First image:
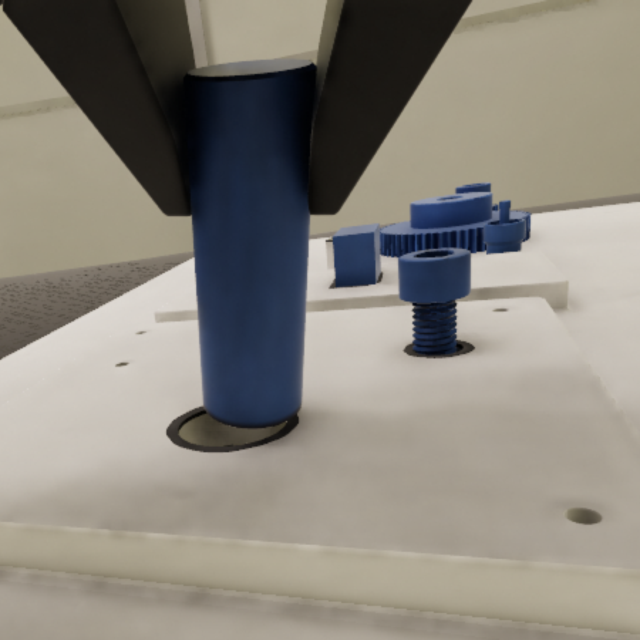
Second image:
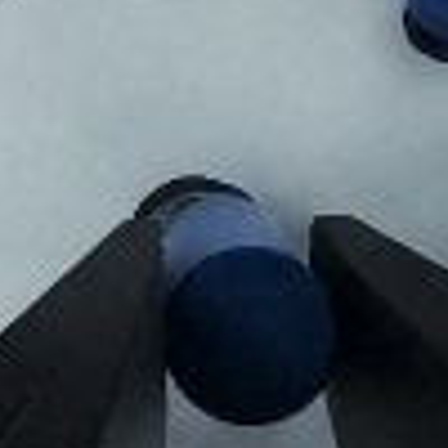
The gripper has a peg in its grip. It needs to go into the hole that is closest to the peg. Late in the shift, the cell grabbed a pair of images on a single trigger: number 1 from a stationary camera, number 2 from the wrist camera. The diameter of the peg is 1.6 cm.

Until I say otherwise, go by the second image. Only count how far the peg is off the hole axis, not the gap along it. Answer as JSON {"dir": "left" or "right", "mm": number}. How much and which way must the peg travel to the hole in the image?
{"dir": "left", "mm": 3.7}
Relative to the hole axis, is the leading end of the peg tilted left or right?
Left
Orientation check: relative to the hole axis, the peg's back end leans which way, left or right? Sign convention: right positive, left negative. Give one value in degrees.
7
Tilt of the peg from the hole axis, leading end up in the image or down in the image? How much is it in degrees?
Up, 12 deg
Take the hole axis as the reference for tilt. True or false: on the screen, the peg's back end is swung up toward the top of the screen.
False
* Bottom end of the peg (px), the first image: (251, 402)
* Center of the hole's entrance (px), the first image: (231, 423)
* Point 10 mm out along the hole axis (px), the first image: (224, 366)
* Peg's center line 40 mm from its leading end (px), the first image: (249, 142)
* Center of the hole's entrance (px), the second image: (198, 255)
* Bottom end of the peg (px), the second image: (222, 251)
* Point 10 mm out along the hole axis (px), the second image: (191, 251)
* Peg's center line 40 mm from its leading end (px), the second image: (243, 315)
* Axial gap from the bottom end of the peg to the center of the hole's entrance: 3.3 mm
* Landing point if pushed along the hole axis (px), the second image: (224, 253)
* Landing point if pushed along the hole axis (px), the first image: (254, 421)
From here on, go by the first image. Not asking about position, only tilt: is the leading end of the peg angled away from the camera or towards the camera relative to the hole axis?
Away
